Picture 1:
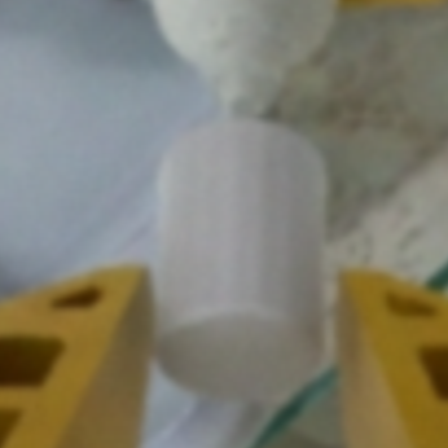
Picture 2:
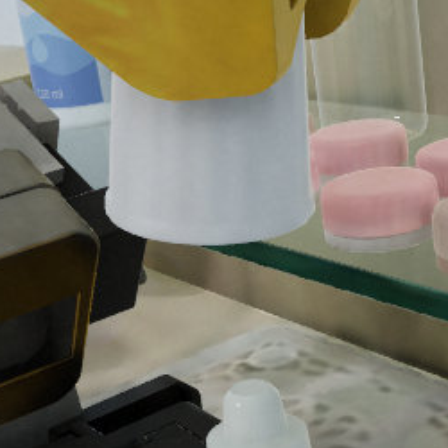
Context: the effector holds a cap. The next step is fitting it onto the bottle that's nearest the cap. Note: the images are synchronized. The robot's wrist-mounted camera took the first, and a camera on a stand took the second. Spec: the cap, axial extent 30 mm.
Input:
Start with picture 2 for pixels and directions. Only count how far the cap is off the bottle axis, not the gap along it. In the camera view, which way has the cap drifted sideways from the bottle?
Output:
To the left
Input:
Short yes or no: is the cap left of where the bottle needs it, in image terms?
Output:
Yes
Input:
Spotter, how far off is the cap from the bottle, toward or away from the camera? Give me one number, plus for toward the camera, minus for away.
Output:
-0.9 mm
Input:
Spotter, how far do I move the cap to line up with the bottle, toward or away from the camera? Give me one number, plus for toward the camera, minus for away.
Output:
+0.9 mm
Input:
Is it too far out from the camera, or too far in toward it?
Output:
Too far out from the camera, 0.9 mm.
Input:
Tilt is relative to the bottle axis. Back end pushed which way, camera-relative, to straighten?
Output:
Away from the camera.
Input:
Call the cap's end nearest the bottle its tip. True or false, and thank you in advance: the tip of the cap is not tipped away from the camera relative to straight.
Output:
False
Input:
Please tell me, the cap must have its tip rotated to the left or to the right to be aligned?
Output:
To the right.
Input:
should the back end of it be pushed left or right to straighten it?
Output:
left
